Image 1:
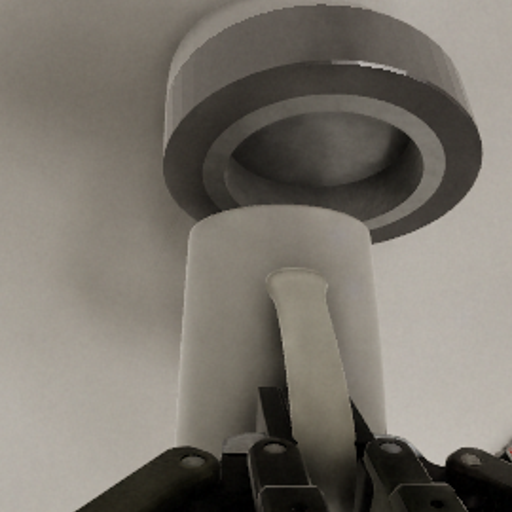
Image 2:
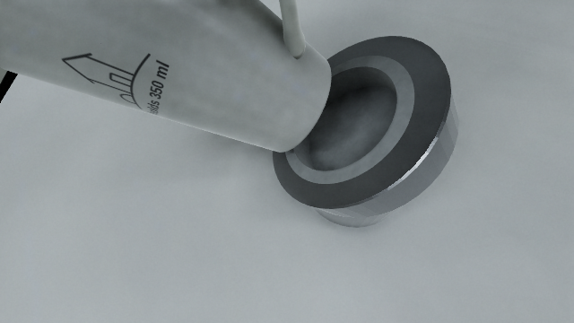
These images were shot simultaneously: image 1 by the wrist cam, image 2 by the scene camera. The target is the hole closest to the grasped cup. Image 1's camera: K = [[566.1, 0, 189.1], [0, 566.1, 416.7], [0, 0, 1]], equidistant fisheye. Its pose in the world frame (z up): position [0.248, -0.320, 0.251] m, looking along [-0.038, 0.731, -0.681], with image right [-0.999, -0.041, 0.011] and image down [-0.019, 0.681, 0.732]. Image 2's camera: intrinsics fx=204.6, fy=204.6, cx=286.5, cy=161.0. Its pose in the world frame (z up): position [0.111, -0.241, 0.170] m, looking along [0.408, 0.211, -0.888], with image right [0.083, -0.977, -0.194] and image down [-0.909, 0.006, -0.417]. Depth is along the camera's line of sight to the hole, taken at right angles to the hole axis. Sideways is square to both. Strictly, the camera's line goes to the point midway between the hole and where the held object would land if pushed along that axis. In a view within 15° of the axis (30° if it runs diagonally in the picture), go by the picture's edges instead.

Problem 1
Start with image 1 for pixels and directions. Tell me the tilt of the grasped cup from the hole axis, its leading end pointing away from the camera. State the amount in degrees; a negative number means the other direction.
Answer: -12
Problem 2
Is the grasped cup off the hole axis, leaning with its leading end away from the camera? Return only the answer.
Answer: No
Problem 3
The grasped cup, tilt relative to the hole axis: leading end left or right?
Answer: Right
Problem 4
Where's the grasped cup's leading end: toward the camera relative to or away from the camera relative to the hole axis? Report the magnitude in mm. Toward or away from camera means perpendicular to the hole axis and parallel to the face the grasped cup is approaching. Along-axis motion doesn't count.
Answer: Away, 20.0 mm
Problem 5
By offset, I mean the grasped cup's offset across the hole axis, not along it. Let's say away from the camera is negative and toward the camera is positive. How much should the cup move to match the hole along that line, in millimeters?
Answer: +20.0 mm
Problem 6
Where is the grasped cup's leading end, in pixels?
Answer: (279, 235)
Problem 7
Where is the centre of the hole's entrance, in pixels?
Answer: (325, 177)
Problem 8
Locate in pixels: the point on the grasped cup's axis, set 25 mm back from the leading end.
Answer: (280, 297)
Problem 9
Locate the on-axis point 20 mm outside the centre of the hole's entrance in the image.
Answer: (330, 223)
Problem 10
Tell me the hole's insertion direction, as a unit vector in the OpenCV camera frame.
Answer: [0.01, -0.98, 0.20]
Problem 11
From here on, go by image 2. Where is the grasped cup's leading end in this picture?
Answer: (295, 105)
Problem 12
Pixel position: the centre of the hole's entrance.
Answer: (335, 117)
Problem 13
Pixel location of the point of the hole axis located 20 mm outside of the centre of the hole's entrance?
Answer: (317, 100)
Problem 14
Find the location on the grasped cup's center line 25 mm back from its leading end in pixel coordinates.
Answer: (264, 89)
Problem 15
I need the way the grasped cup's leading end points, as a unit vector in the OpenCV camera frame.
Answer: [0.81, 0.29, 0.51]
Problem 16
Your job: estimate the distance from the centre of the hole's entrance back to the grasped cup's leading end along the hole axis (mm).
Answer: 12.1 mm
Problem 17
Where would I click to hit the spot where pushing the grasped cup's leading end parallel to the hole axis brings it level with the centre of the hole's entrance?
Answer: (306, 114)
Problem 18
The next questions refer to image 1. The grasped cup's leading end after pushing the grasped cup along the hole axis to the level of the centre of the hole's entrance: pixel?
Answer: (277, 209)
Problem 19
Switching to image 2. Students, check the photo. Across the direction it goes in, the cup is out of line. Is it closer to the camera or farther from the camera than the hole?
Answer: Farther
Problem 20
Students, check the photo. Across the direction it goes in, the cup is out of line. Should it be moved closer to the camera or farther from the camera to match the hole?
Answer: Closer
